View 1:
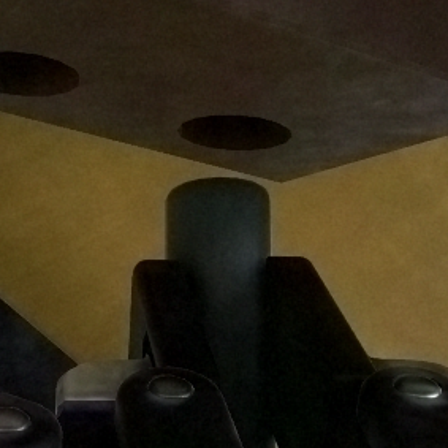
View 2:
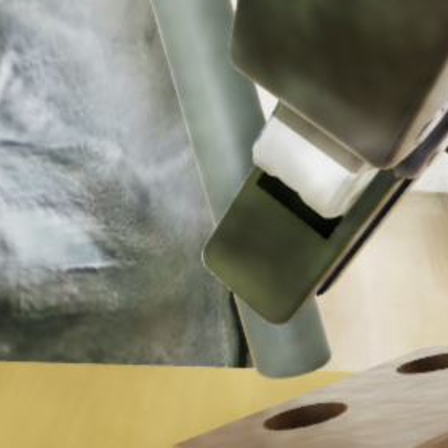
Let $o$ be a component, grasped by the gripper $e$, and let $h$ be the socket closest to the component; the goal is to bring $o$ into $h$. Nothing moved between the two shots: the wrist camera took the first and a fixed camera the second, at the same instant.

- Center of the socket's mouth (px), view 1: (234, 133)
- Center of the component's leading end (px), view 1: (217, 190)
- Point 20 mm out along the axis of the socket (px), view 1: (224, 260)
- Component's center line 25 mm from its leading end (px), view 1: (219, 351)
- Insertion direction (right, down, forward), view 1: [0.10, -0.98, 0.16]
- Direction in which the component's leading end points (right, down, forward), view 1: [0.03, -0.98, 0.22]
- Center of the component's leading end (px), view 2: (295, 368)
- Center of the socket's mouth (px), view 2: (304, 415)
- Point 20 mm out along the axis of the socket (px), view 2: (275, 319)
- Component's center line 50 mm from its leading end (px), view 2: (228, 135)
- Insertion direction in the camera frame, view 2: [0.27, 0.96, -0.11]
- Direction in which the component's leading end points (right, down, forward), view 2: [0.27, 0.96, -0.02]
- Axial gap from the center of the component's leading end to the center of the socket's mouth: 9.2 mm
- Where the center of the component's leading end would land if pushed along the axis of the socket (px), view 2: (308, 412)
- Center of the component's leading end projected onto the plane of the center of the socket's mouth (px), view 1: (221, 132)
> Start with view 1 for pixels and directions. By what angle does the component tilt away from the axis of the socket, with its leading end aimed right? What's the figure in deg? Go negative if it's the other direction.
-5
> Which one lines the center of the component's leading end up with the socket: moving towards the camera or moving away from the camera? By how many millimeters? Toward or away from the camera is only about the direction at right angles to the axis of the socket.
Away, 0.3 mm
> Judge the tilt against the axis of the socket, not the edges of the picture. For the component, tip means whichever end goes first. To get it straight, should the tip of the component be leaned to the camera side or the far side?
Lean it 3° to the camera side.
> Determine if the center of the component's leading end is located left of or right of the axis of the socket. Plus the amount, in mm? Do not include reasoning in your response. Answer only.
Left, 1.9 mm
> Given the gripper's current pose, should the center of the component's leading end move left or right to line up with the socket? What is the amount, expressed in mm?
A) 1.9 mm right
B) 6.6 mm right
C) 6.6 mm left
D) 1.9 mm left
A
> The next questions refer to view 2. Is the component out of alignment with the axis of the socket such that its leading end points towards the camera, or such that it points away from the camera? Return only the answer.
Away
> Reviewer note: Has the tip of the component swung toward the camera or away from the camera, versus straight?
The tip has swung 5° away from the camera.
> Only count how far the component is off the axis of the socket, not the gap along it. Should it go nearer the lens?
Yes
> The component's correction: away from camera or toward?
Toward the camera.
